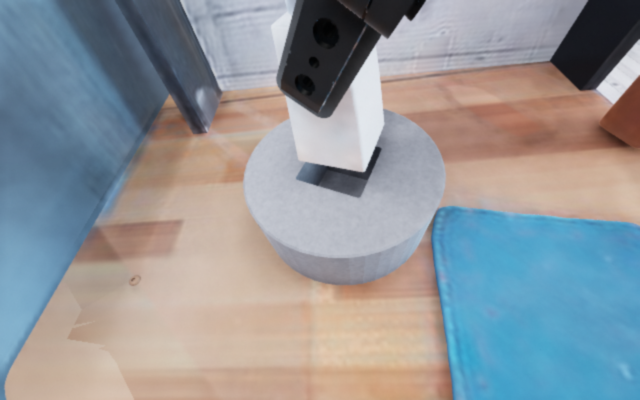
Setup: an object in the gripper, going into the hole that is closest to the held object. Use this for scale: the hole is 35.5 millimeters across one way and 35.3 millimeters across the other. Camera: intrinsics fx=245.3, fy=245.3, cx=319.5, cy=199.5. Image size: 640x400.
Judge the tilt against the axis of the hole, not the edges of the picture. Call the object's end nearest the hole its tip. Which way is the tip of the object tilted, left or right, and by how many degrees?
Right, 4 degrees
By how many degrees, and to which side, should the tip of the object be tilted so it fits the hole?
4° to the left
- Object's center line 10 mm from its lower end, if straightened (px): [341, 126]
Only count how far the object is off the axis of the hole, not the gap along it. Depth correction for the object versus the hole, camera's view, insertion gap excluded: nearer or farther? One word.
nearer
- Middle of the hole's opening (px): [339, 163]
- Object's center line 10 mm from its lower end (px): [339, 126]
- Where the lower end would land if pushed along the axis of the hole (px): [342, 156]
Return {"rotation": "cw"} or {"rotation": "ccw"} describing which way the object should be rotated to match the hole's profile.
{"rotation": "cw"}
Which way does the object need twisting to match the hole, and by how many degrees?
Clockwise, 2°
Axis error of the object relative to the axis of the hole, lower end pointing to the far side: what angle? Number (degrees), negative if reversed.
-1
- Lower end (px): [342, 142]
